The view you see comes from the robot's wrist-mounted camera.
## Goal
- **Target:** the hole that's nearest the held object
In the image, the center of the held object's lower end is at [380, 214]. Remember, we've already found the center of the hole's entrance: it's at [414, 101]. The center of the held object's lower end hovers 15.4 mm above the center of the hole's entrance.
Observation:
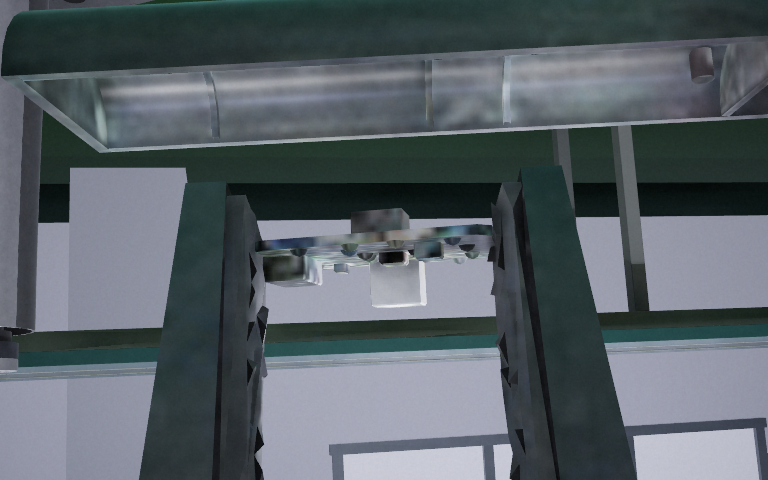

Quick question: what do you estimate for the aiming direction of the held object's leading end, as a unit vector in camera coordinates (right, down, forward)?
[-0.05, -0.99, 0.15]
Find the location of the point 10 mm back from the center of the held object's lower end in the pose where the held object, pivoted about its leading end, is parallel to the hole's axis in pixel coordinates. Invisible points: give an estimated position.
[384, 299]
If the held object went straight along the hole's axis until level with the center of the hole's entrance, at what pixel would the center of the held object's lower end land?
[374, 88]
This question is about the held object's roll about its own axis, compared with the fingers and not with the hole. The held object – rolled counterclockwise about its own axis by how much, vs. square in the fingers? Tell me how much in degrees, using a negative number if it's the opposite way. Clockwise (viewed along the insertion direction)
10
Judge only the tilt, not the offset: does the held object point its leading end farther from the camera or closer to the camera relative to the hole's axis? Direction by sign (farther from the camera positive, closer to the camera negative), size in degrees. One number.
-1
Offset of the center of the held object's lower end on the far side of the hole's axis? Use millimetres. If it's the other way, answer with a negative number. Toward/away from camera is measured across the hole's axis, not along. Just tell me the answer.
-5
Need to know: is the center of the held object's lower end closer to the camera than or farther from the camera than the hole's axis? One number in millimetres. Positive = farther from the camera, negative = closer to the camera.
-5
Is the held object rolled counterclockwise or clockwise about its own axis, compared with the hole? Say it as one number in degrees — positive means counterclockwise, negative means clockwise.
10
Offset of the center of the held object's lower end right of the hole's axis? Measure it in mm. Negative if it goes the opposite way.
-5
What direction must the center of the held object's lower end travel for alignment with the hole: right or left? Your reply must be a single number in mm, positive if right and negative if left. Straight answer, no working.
5
